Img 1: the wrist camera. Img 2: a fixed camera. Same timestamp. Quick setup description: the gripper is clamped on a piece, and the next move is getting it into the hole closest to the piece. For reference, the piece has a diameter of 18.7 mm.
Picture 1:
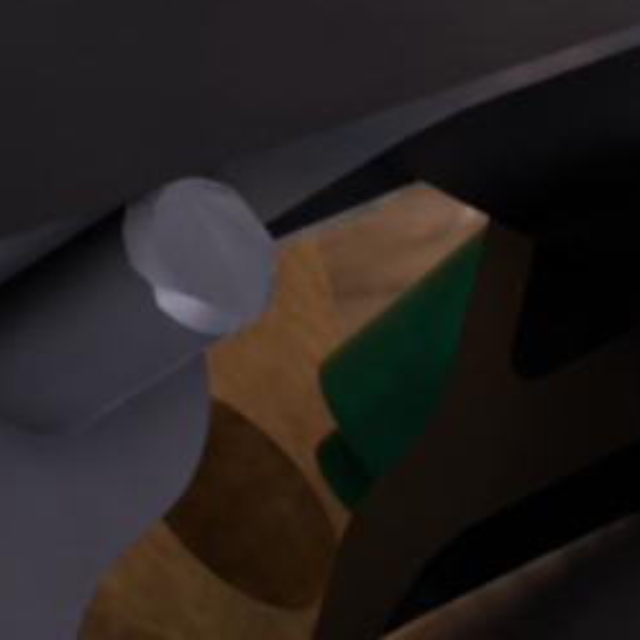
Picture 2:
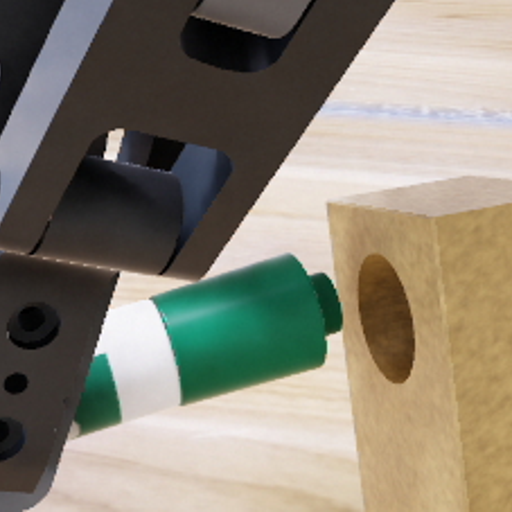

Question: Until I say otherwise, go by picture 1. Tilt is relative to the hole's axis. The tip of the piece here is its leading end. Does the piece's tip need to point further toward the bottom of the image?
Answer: No

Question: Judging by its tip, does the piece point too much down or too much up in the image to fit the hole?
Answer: down

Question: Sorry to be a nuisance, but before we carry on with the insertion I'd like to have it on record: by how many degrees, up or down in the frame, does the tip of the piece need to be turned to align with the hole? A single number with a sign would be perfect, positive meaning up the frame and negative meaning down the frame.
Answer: +1.6°

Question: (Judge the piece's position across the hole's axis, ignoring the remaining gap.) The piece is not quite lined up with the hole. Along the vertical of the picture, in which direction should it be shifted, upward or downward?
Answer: Upward

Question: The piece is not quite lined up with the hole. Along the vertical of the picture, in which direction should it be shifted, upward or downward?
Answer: Upward

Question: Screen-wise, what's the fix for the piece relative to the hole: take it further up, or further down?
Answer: Take it further up on the screen.

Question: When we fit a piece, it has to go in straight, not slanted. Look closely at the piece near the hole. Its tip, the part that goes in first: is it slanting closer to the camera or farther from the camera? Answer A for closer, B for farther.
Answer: A
